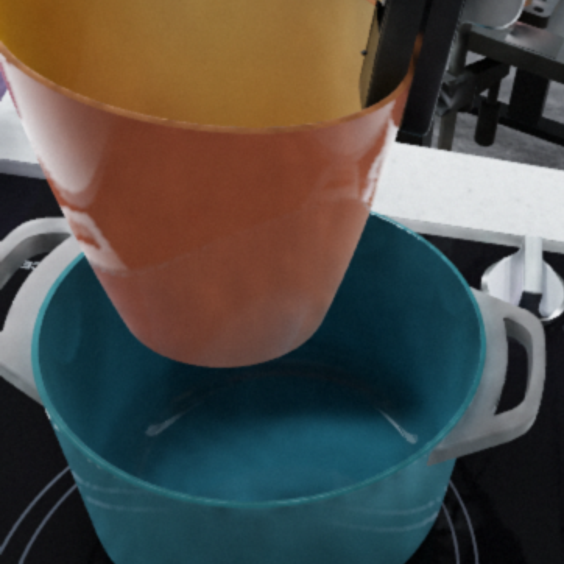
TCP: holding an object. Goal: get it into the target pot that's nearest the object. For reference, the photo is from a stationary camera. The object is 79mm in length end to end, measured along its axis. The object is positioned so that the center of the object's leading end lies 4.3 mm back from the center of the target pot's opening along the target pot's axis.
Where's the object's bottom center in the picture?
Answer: (228, 300)
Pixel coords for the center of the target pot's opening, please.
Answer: (280, 322)
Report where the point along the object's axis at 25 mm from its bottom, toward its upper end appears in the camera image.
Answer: (226, 227)
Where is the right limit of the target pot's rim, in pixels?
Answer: (477, 314)
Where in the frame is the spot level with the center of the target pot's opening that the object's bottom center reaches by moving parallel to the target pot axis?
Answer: (229, 311)
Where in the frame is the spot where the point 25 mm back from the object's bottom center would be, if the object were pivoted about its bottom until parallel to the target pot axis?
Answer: (223, 229)
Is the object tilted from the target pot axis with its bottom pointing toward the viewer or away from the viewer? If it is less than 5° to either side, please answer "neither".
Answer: neither
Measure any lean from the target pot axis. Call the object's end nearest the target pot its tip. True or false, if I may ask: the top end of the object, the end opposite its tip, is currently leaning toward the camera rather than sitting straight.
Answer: False
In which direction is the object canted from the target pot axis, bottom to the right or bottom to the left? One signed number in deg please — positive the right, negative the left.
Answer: -1
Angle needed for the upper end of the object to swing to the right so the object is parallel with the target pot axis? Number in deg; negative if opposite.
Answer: -1
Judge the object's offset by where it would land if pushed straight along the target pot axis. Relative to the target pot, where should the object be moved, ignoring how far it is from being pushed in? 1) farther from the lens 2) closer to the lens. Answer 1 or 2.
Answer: 2
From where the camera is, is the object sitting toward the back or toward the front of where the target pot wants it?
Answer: back
